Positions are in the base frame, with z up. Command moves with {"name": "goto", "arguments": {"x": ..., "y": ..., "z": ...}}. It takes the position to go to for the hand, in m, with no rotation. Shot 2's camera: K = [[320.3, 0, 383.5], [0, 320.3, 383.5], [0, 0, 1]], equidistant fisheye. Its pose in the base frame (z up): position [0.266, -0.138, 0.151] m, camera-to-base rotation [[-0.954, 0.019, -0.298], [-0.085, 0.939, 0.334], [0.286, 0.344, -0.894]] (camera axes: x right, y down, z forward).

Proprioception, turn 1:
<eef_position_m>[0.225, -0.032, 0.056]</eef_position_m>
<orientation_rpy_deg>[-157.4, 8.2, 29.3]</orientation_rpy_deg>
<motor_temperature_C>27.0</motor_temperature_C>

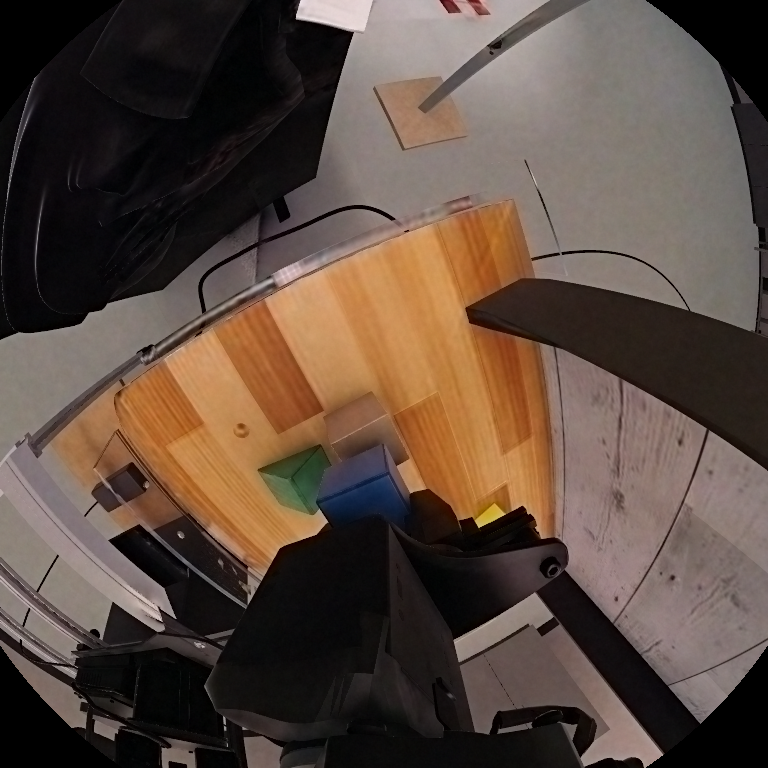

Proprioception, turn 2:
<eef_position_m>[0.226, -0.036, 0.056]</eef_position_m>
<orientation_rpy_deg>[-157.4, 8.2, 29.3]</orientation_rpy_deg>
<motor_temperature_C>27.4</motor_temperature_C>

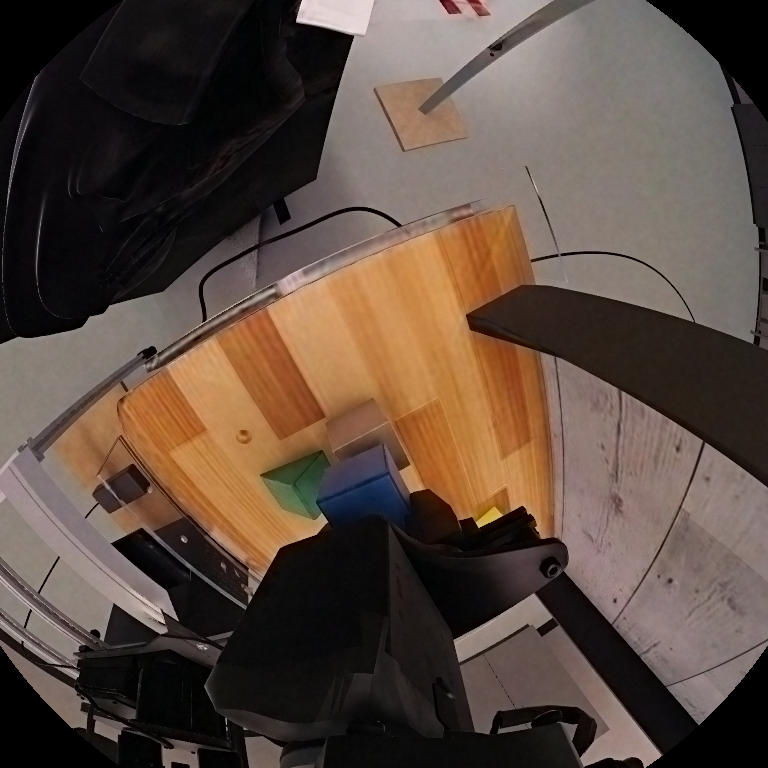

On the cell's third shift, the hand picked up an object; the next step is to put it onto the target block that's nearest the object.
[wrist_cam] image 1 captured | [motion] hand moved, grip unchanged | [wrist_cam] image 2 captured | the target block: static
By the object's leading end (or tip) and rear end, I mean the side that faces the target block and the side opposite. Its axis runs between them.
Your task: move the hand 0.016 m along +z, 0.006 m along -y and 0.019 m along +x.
{"name": "goto", "arguments": {"x": 0.245, "y": -0.042, "z": 0.072}}
